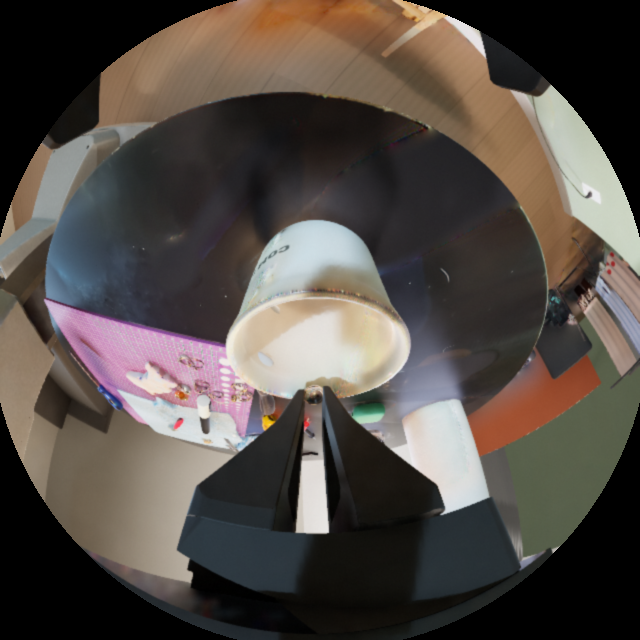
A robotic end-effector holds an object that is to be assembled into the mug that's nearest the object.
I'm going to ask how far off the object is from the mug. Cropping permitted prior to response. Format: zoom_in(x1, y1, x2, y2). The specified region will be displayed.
zoom_in(250, 170, 610, 530)
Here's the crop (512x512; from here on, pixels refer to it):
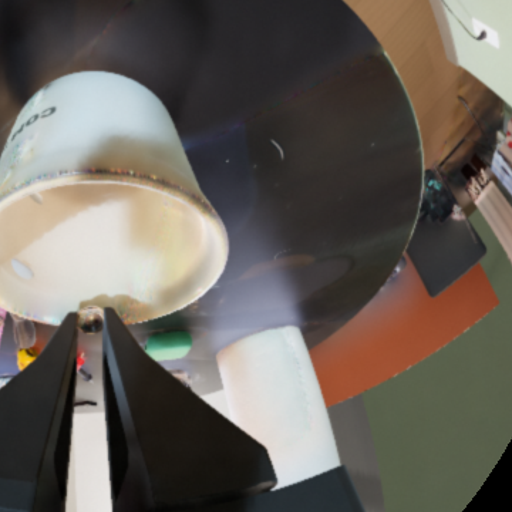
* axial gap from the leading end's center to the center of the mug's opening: 3 mm
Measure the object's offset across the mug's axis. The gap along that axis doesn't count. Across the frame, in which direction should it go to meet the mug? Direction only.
right
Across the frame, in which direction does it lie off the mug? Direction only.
left
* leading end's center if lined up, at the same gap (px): (95, 285)
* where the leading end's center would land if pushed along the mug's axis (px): (90, 311)
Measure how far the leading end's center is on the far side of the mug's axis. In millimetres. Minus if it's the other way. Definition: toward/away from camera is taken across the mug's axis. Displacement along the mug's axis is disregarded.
23
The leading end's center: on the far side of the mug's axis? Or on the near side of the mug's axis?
far side
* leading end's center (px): (91, 318)
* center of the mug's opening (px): (94, 276)
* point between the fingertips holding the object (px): (90, 323)
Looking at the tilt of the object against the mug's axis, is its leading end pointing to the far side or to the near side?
far side
